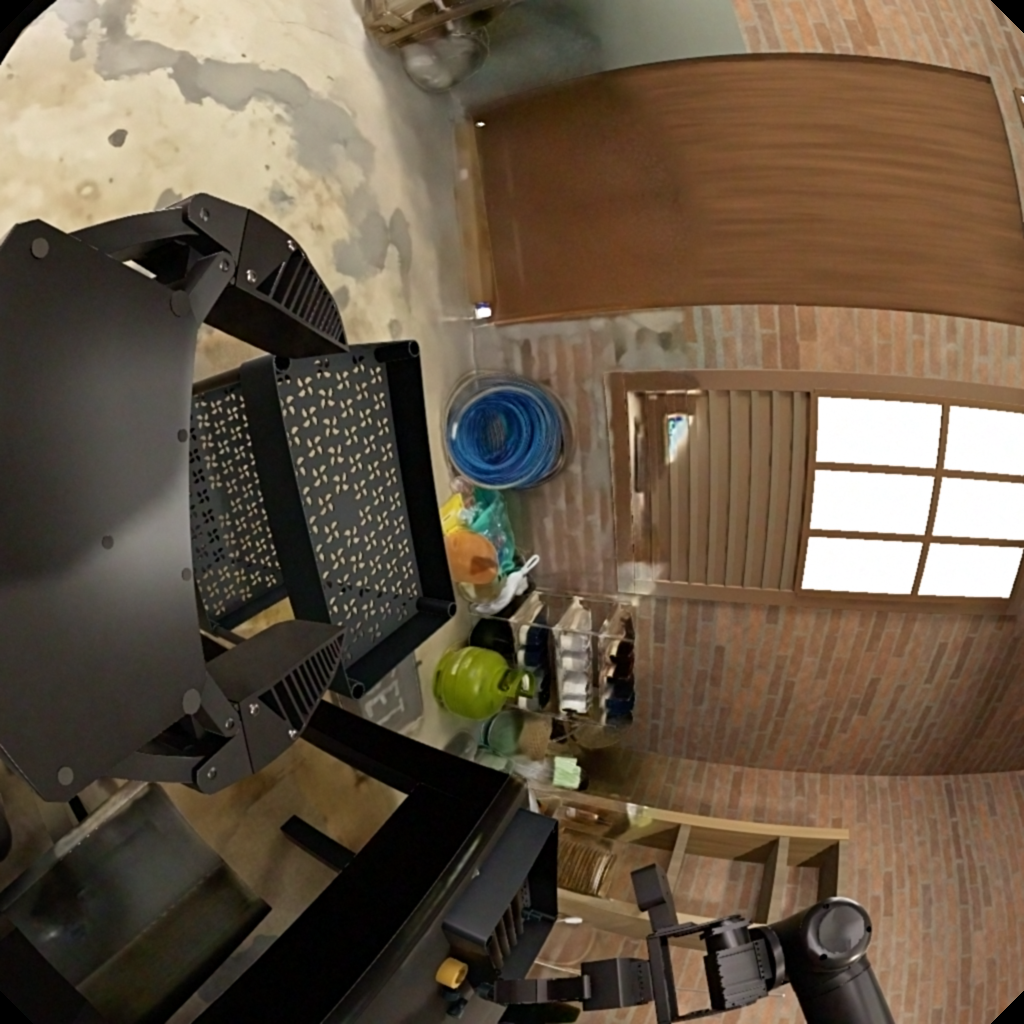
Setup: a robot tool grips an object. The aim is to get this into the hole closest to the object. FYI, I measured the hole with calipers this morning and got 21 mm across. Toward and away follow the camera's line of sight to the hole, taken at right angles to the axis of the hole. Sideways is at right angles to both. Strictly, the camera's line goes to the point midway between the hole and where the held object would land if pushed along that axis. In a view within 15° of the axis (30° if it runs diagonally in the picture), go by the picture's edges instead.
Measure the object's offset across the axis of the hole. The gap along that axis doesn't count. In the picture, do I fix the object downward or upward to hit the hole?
Fix it upward in the picture.
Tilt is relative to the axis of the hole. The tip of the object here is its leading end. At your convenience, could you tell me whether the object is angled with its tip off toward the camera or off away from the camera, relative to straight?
Away
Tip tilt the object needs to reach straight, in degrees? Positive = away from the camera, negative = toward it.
-12°
